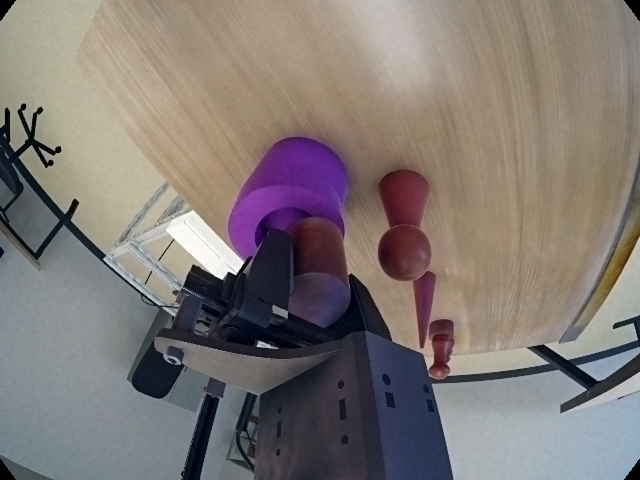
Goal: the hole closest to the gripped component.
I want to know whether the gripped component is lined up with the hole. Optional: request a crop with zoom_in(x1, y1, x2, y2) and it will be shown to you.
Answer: zoom_in(220, 130, 430, 340)
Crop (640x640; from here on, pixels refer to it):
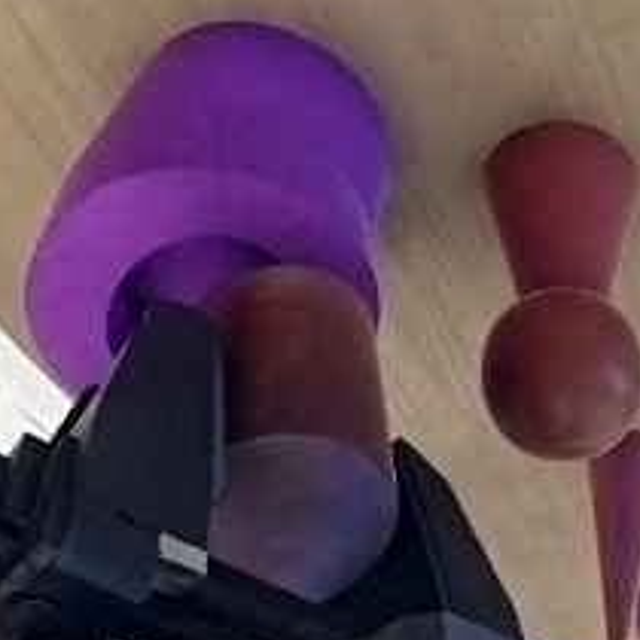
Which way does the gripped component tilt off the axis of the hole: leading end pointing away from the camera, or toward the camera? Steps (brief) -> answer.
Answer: If it were straight, the gripped component would be seen about 43° from end-on
It's seen about 39° from end-on
Its rear end leans 43 - 39 = 4° toward the camera, so its leading end points away from the camera
Answer: away
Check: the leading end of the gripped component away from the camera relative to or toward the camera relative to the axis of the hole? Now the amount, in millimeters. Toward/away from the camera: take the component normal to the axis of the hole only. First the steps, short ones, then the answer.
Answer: Leading end at [269, 361], hole at [200, 324]
Gap along the axis ≈ 13.1 mm
Pushed straight in, it lands at [269, 313]
Its miss has a component of 14.7 px toward the camera
Scale that way ≈ 4.04 px/mm
Offset = 14.7 / 4.04 = 3.6 mm
Answer: toward, 3.6 mm
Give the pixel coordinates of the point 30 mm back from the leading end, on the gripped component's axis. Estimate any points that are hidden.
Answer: [266, 488]
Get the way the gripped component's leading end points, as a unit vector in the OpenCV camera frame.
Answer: [-0.02, -0.60, 0.80]
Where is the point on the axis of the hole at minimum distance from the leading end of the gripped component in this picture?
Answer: [195, 372]
